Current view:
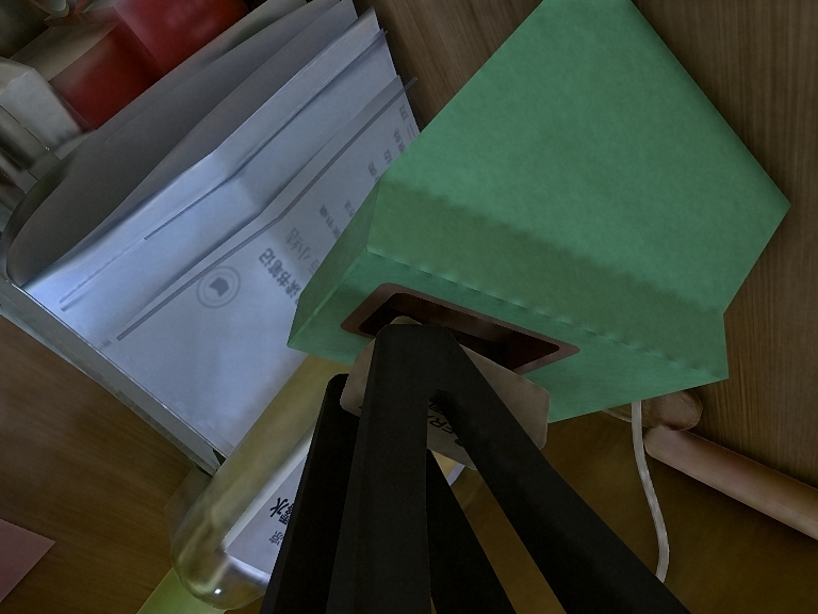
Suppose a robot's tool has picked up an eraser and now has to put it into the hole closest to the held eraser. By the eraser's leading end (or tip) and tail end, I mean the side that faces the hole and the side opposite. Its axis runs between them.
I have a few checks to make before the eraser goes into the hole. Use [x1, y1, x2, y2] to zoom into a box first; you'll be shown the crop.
[310, 210, 630, 530]
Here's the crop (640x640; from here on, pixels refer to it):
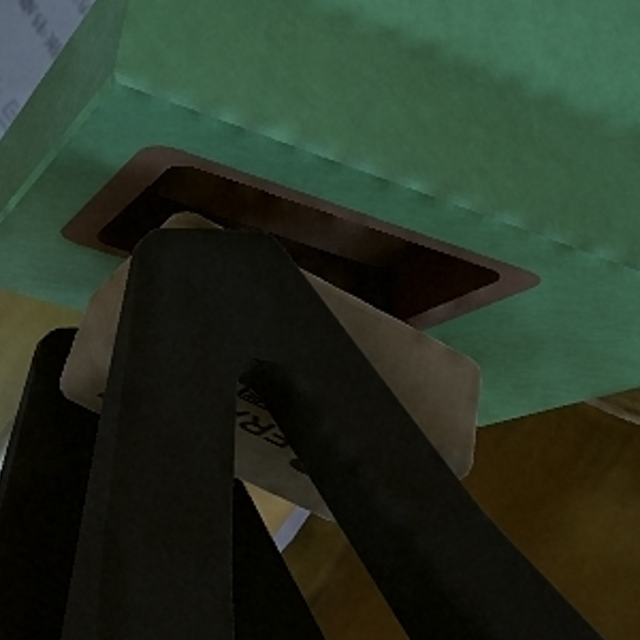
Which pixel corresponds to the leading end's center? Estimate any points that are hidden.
[281, 326]
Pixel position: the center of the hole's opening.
[292, 257]
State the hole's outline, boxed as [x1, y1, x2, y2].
[90, 160, 510, 330]
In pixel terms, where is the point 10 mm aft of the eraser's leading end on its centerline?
[263, 404]
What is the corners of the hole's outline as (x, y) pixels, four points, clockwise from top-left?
[90, 240], [176, 160], [510, 275], [380, 330]
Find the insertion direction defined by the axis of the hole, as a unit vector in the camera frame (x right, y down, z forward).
[0.15, -0.89, 0.42]
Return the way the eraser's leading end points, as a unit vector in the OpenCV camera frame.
[0.24, -0.77, 0.59]
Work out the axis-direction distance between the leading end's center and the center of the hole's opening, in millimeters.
7.2 mm
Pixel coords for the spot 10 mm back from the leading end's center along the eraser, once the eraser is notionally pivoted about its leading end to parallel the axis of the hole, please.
[270, 413]
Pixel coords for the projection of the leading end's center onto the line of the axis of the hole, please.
[284, 317]
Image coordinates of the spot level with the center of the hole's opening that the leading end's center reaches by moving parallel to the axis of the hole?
[289, 266]
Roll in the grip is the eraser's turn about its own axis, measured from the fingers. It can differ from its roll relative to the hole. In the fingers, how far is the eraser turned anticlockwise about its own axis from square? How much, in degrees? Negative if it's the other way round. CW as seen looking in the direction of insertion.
0
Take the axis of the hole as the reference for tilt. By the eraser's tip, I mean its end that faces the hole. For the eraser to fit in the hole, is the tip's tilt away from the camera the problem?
Yes
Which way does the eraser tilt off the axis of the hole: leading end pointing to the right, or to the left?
Right
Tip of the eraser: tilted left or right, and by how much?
Right by 5°
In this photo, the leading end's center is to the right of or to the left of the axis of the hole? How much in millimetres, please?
Left, 0.2 mm
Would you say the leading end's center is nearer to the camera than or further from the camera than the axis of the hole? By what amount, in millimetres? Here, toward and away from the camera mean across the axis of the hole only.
Further, 3.0 mm
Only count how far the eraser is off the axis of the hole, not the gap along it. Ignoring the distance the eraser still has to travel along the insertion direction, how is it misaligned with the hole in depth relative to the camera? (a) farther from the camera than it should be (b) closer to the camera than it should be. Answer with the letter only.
a
